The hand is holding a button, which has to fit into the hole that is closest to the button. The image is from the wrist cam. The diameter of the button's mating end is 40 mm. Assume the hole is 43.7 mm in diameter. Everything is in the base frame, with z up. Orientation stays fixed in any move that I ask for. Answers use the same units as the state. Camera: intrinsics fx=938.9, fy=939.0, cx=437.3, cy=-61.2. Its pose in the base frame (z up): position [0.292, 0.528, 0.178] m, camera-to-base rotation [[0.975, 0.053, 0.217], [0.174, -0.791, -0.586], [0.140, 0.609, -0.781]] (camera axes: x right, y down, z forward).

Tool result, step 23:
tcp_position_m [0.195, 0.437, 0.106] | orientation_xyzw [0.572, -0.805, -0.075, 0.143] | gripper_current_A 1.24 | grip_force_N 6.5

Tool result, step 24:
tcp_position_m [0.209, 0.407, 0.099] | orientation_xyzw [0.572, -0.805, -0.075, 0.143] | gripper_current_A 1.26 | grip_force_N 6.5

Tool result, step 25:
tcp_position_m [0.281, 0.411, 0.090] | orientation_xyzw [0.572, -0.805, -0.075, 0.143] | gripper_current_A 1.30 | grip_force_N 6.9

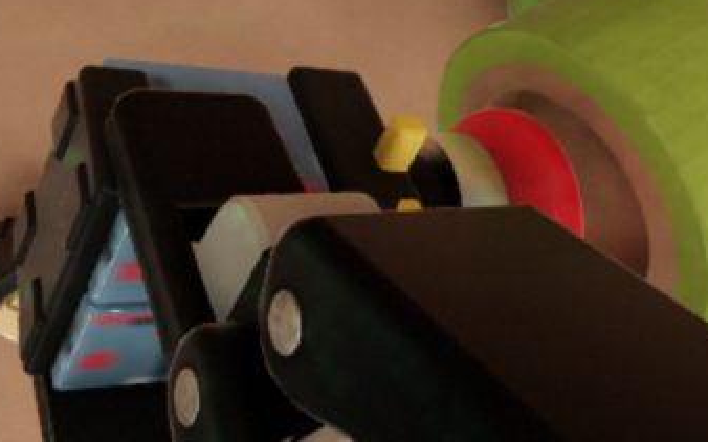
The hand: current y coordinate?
0.411

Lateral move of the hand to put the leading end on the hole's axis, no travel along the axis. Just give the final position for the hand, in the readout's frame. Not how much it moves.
[0.281, 0.411, 0.090]
